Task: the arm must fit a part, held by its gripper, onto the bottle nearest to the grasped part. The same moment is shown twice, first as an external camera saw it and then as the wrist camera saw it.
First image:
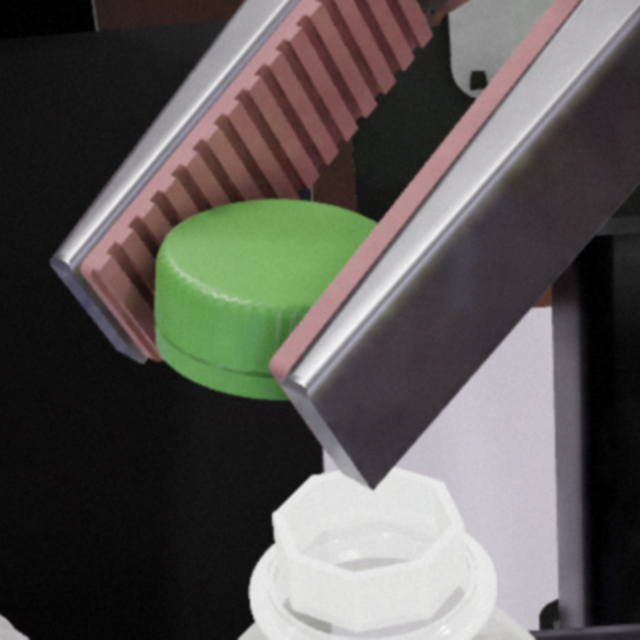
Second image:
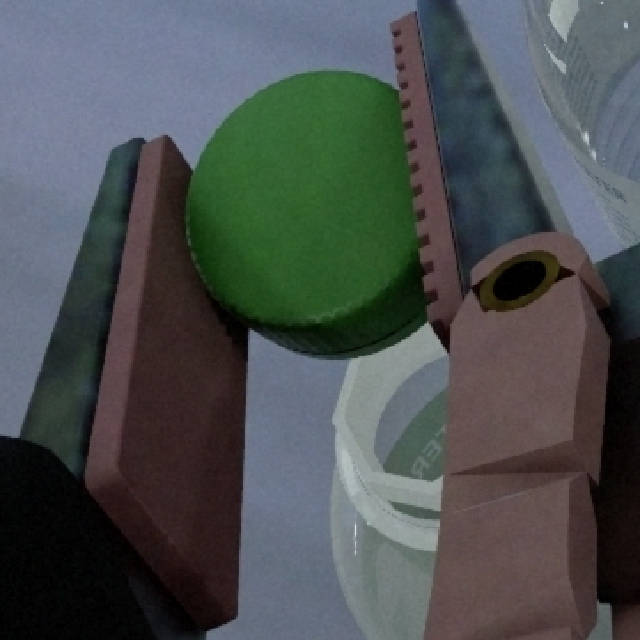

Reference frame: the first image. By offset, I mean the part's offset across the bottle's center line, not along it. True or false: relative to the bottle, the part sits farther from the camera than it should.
False
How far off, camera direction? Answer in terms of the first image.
2.6 mm too close to the camera.
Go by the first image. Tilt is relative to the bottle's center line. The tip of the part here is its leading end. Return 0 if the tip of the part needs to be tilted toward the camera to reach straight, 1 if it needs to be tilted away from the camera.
1
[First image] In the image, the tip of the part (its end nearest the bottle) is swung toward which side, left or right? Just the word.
left
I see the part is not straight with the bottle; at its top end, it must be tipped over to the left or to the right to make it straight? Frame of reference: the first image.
It must be tipped to the left.
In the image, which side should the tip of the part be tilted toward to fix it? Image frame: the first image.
Right
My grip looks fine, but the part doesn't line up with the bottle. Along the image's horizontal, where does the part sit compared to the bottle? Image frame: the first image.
To the left of it.
